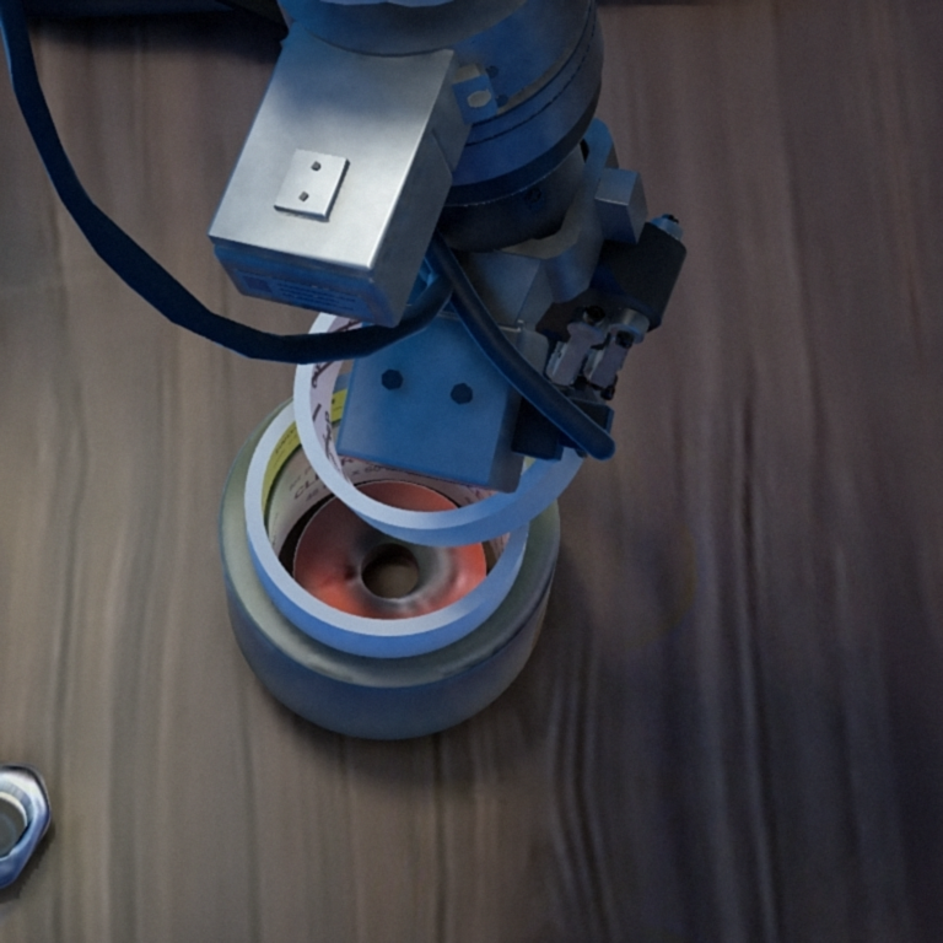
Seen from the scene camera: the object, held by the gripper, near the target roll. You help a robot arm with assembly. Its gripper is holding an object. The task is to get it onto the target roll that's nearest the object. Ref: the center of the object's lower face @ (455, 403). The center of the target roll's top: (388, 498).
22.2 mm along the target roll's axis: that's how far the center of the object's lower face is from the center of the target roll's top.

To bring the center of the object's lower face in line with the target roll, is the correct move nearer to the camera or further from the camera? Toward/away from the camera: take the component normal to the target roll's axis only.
Nearer
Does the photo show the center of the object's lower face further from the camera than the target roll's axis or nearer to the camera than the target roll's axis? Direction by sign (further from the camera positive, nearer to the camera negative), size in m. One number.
0.0263
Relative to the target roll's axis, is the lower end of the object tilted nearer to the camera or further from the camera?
Further
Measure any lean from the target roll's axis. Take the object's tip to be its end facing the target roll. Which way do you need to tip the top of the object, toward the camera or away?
away
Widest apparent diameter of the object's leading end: 295 px
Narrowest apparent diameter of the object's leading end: 269 px
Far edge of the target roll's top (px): (398, 366)
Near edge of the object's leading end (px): (449, 546)
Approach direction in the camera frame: [-0.04, 0.36, 0.93]
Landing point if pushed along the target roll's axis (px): (452, 429)
